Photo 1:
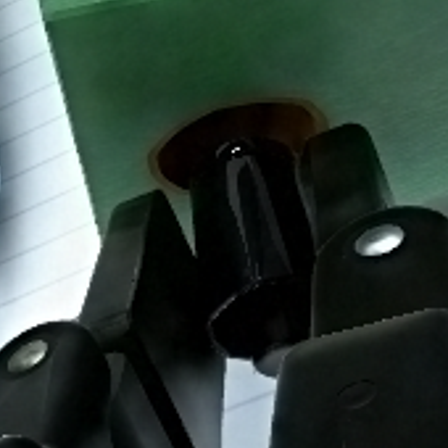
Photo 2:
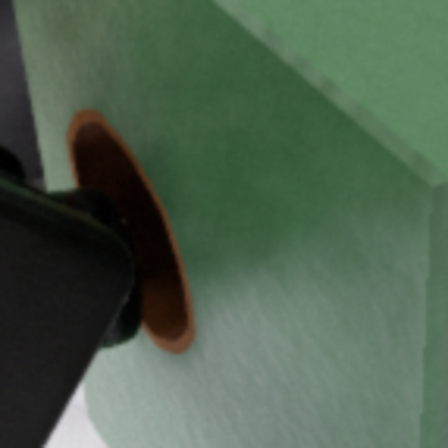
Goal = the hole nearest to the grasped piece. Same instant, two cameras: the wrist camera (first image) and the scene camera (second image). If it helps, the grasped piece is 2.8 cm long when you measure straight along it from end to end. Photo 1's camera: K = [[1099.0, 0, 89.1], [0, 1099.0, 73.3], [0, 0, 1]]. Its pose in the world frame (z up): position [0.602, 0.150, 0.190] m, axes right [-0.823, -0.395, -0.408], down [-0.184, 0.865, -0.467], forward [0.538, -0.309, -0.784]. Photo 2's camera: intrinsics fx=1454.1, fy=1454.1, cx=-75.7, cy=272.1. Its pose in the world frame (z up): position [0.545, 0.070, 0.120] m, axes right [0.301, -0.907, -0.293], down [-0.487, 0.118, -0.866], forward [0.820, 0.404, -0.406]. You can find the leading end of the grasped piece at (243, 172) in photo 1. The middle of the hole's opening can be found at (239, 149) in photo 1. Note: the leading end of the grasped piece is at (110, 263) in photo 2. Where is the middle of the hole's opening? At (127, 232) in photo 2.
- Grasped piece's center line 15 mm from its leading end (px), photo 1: (267, 266)
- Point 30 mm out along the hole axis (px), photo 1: (300, 368)
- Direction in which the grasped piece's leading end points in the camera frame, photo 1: [-0.09, -0.71, 0.70]
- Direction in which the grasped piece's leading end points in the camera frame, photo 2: [0.95, -0.22, 0.23]
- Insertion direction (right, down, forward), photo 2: [0.91, -0.38, 0.15]
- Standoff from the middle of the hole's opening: 2.1 mm
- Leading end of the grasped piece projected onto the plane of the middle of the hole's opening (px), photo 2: (131, 254)
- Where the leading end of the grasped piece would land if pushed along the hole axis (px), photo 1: (239, 158)
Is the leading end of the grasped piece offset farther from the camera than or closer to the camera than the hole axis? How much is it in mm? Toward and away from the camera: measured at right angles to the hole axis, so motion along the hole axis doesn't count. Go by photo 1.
2.7 mm farther
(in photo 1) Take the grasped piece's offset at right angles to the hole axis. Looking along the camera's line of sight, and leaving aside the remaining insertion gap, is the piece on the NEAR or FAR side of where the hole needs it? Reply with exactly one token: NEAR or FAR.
FAR
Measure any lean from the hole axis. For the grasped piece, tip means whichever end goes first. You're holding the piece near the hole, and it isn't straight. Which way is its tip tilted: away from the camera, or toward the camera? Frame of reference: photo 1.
away
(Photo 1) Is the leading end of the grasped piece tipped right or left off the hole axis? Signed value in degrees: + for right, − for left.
+1
